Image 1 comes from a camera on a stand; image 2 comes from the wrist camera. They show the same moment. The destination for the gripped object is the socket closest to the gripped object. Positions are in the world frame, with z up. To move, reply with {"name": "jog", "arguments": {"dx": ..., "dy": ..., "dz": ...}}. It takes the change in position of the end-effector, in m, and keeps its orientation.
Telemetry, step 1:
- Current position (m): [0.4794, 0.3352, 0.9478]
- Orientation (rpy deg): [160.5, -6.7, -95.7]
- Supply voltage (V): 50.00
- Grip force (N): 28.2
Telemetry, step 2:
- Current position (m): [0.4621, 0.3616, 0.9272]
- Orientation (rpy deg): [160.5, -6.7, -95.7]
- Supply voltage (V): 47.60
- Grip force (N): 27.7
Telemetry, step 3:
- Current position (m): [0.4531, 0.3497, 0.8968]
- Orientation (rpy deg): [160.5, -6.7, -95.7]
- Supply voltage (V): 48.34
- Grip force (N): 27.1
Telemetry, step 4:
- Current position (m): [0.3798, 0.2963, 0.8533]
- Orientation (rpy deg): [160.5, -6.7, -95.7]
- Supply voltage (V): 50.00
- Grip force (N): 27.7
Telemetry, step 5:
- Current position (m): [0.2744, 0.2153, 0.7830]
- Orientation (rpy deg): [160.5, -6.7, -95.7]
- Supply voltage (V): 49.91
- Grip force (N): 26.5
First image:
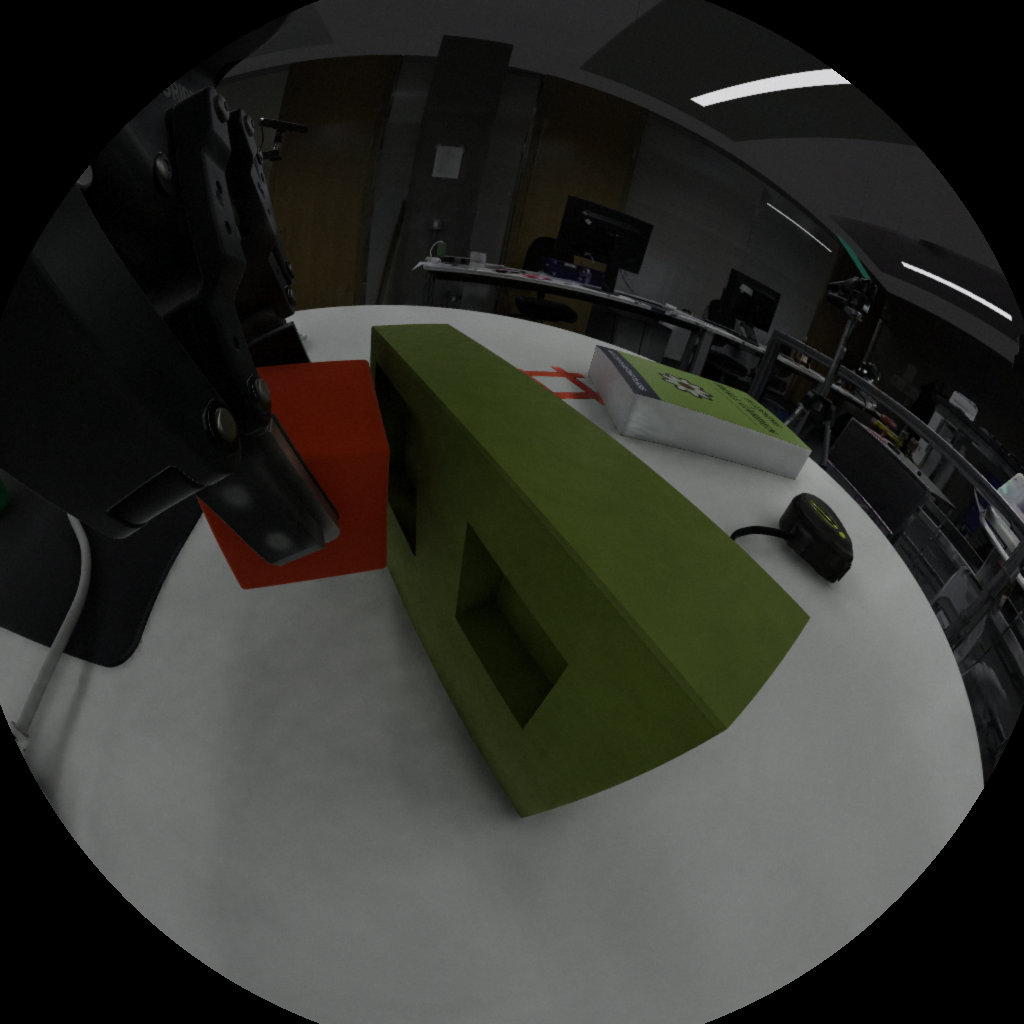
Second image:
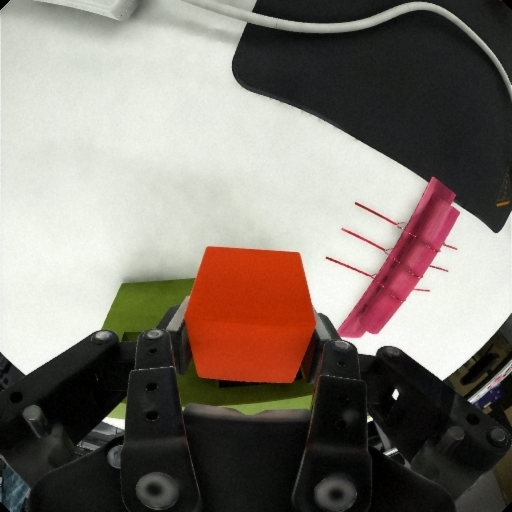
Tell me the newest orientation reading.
[160.5, -6.7, -95.7]
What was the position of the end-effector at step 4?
[0.3798, 0.2963, 0.8533]
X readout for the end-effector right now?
0.2744
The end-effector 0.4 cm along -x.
{"name": "jog", "arguments": {"dx": -0.0040, "dy": 0.0000, "dz": 0.0000}}
